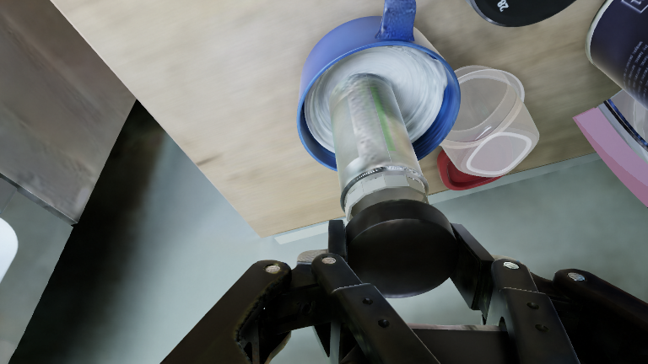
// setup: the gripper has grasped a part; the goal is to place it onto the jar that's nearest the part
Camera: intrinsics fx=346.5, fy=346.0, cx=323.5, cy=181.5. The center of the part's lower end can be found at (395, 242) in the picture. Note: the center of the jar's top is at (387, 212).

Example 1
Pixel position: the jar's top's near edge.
(381, 187)
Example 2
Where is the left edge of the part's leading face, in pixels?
(342, 253)
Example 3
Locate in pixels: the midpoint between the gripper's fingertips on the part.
(391, 237)
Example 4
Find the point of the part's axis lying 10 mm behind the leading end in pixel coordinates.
(399, 258)
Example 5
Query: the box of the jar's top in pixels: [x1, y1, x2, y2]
[346, 185, 428, 235]
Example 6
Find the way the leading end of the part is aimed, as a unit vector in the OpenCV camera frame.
[0.01, -0.58, 0.82]
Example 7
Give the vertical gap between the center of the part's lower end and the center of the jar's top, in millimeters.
25.4 mm
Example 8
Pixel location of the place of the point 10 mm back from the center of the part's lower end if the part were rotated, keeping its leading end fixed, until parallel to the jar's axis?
(400, 261)
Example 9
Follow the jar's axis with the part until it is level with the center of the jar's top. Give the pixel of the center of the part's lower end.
(384, 199)
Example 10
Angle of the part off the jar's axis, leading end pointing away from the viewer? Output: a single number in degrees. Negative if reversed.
14
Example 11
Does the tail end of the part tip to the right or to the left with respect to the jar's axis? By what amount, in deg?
left, 1°
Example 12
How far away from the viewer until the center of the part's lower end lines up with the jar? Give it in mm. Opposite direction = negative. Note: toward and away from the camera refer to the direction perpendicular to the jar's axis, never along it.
12.3
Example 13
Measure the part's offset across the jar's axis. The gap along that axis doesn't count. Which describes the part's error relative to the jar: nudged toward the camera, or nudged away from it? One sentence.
It's nudged toward the camera.
